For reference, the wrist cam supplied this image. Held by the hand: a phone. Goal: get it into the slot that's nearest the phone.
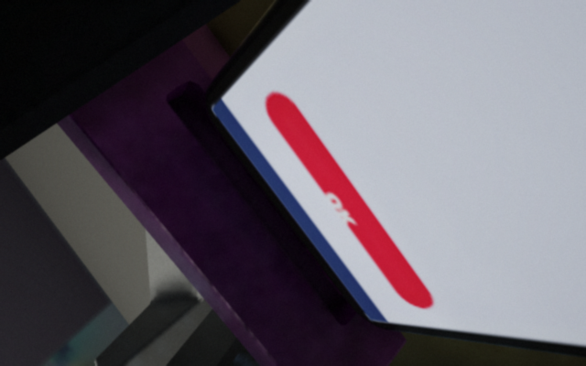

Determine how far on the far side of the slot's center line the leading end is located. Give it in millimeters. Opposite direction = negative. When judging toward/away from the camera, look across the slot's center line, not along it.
5.5
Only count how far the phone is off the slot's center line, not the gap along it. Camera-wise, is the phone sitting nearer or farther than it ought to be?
farther
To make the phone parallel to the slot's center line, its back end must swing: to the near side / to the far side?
near side
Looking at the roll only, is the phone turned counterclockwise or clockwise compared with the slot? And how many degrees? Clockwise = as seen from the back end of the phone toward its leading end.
0 degrees
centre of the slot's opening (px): (271, 208)
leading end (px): (293, 212)
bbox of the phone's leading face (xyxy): [203, 102, 371, 317]
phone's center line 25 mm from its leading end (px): (350, 196)
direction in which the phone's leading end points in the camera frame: [-0.49, 0.21, 0.84]
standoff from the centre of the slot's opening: 1.2 mm
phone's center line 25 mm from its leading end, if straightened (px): (343, 204)
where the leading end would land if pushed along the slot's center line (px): (291, 213)
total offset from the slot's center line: 6.0 mm
